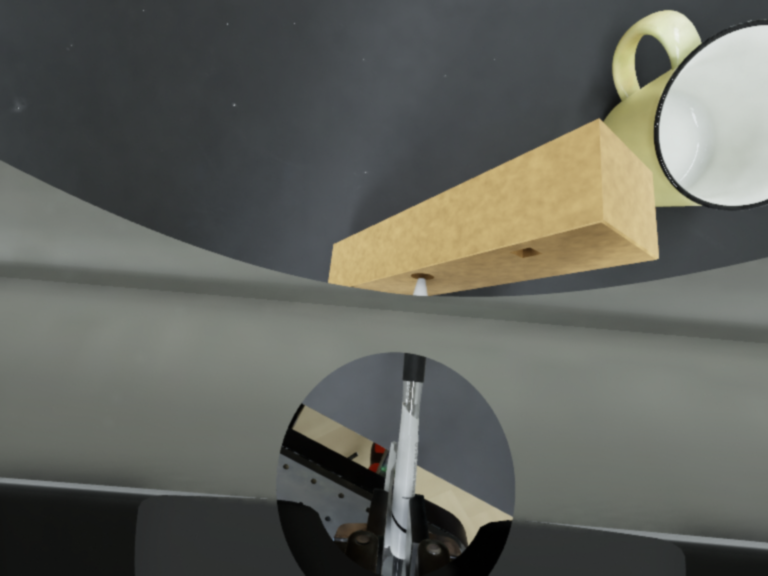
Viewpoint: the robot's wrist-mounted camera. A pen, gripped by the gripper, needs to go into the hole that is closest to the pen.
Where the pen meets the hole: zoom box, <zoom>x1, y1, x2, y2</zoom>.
<zoom>370, 240, 470, 340</zoom>
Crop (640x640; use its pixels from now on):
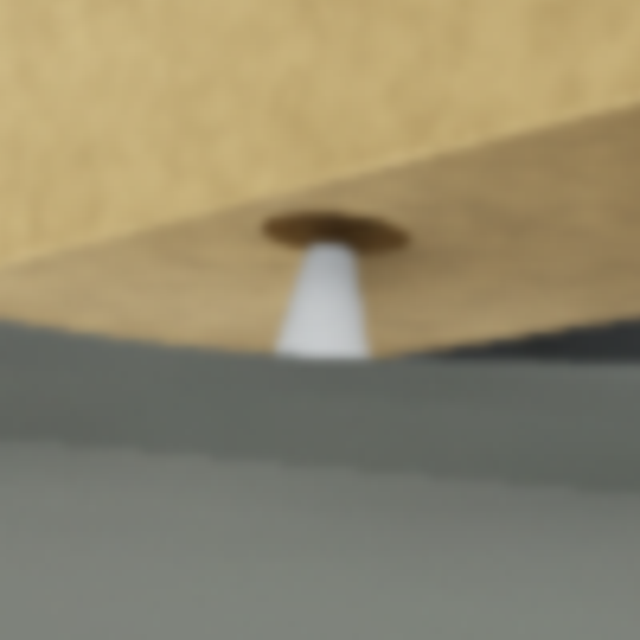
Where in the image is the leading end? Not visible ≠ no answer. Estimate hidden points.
(330, 248)
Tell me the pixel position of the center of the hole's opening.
(335, 234)
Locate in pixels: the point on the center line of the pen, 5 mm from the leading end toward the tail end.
(325, 307)
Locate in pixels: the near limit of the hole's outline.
(336, 213)
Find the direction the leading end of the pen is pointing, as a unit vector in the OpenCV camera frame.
[0.10, -0.97, 0.21]
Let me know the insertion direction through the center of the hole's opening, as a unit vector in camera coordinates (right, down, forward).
[0.10, -0.97, 0.23]
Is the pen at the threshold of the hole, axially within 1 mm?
yes
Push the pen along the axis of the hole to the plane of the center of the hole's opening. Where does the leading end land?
(331, 244)
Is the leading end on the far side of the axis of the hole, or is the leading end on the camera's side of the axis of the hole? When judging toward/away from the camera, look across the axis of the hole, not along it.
far side
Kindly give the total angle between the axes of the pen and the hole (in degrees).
1°
